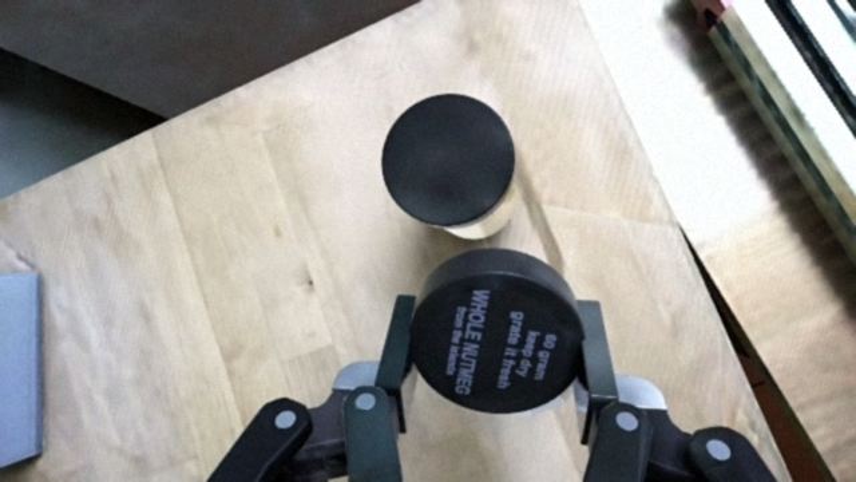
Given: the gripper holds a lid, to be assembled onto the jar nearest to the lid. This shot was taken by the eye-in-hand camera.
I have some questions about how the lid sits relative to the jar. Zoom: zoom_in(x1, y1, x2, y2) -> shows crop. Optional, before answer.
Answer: zoom_in(360, 172, 670, 482)
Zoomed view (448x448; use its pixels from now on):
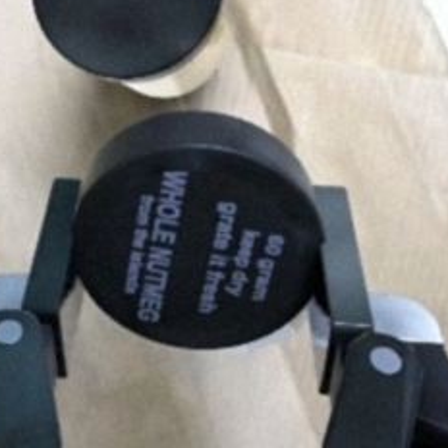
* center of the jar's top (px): (232, 256)
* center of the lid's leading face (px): (195, 215)
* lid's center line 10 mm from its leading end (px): (195, 244)
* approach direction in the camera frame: [0.19, 0.06, 0.98]
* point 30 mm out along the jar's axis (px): (229, 276)
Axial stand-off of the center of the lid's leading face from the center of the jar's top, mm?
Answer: Hard to tell when looking along the axis: probably 12 to 32 mm. A look from the side would help.
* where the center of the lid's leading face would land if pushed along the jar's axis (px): (200, 209)
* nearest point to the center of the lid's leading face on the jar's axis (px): (230, 268)
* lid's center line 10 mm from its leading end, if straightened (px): (192, 219)
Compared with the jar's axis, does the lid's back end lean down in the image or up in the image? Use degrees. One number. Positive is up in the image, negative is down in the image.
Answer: -30.6
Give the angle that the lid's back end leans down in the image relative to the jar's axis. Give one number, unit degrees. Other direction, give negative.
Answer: 30.6
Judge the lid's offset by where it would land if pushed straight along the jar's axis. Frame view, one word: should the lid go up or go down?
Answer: down
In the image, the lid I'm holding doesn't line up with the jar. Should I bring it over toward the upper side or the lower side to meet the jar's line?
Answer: lower
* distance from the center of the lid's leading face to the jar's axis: 13.0 mm
